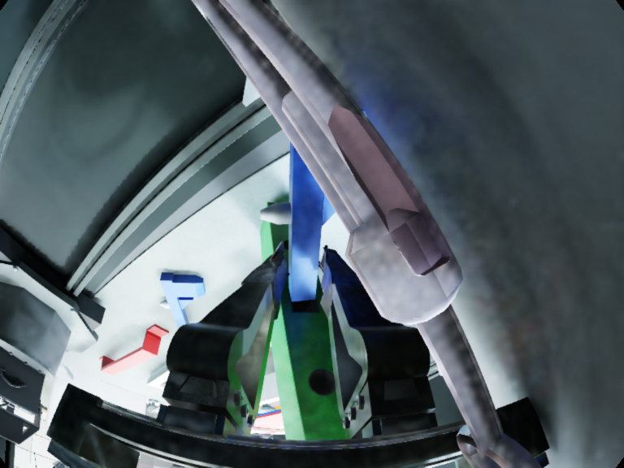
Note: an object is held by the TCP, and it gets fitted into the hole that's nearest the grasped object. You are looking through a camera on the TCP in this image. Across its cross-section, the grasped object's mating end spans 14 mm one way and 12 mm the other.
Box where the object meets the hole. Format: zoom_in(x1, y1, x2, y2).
zoom_in(260, 210, 370, 320)
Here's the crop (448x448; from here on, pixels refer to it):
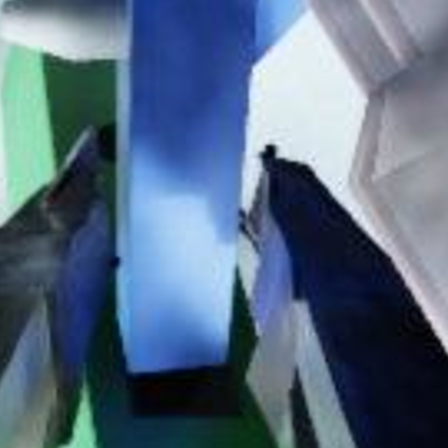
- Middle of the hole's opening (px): (180, 376)
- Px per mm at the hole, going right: 6.8
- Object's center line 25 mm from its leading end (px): (176, 207)
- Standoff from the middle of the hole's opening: 4.8 mm
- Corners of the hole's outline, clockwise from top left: (122, 338), (220, 342), (239, 414), (136, 413)
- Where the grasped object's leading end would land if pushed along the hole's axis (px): (162, 359)
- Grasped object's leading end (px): (171, 340)
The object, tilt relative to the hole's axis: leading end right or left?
Right
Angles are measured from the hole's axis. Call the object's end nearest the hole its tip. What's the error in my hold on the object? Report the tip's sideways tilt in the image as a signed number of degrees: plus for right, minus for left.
15°
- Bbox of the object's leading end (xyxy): [117, 307, 227, 375]
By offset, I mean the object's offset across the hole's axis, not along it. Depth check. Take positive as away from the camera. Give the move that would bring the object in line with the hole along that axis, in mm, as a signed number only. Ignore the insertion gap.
-1.5
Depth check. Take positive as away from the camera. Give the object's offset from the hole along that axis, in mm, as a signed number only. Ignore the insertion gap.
+1.5
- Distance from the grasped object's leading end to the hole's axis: 3.8 mm
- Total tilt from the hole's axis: 15°
